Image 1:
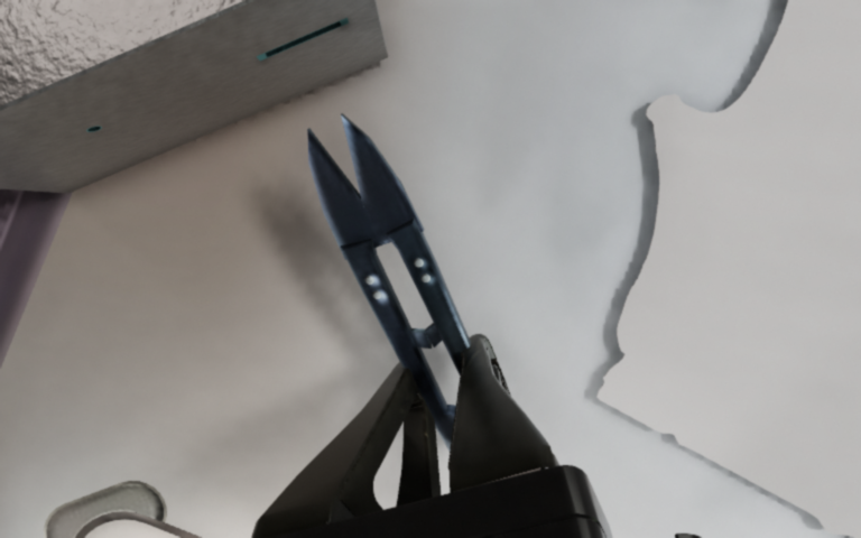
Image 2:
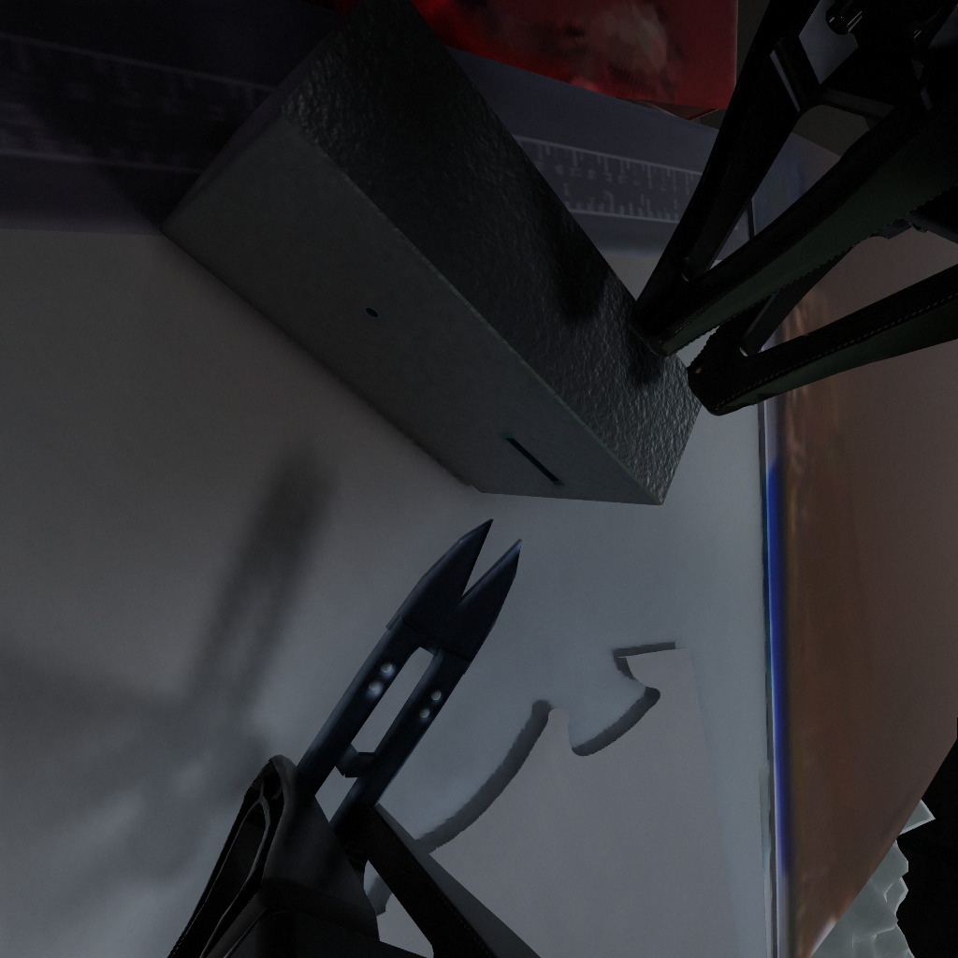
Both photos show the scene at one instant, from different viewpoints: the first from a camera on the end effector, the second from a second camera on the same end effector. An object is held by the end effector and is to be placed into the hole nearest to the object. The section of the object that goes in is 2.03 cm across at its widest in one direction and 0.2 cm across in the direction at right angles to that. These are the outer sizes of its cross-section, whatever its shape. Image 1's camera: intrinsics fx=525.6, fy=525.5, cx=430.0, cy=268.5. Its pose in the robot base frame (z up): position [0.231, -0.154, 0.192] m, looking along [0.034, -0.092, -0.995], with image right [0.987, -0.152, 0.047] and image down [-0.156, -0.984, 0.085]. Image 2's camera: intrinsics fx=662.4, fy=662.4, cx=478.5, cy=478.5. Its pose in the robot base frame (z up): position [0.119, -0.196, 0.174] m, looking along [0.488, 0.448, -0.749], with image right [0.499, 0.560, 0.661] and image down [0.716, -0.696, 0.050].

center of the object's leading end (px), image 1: (324,120)
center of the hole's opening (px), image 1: (302,39)
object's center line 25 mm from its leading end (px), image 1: (366,208)
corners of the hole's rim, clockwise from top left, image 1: (263,53), (339,21), (341,25), (267,57)
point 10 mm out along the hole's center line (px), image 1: (318,75)
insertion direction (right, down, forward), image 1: [-0.38, -0.92, -0.10]
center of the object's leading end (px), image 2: (506,529)
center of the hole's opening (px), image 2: (533,460)
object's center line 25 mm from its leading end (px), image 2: (451,612)
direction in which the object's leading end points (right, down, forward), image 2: [0.55, -0.83, 0.11]
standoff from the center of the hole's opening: 22.6 mm
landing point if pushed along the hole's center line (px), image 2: (541,455)
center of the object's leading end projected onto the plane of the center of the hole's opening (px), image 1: (288,36)

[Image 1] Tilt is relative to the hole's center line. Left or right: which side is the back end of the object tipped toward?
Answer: Right

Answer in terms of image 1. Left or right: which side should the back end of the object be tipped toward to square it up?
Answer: Left

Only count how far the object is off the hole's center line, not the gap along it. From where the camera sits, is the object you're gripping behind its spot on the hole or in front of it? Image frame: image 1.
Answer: In front

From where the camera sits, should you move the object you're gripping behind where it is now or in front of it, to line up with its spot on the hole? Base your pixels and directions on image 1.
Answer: Behind

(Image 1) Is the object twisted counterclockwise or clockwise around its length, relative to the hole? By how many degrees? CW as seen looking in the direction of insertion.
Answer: 13° counterclockwise

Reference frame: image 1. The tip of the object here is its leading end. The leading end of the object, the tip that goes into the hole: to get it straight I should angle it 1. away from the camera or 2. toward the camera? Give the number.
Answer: 1

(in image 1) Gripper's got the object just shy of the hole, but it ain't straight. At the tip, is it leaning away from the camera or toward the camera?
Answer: Toward
